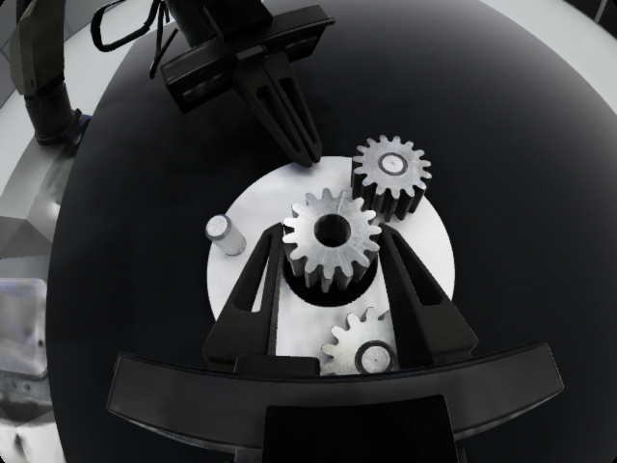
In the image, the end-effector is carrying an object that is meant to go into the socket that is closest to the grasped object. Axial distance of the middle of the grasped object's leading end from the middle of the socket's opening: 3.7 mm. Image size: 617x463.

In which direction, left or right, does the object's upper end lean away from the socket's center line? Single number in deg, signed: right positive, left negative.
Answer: 4.9

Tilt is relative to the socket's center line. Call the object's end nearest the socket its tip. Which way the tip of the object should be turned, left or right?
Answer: It should be turned to the right.

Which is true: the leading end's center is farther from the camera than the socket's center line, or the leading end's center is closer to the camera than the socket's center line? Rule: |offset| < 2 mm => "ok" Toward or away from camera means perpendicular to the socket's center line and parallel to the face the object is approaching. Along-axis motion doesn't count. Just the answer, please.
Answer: farther
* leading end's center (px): [329, 251]
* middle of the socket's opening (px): [329, 258]
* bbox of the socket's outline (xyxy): [281, 215, 377, 306]
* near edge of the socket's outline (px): [333, 307]
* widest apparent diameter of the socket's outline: 96 px
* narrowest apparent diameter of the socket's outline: 90 px
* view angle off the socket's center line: 18.6 degrees
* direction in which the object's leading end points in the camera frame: [0.02, 0.42, 0.91]
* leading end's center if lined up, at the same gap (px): [329, 256]
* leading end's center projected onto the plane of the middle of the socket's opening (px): [329, 254]
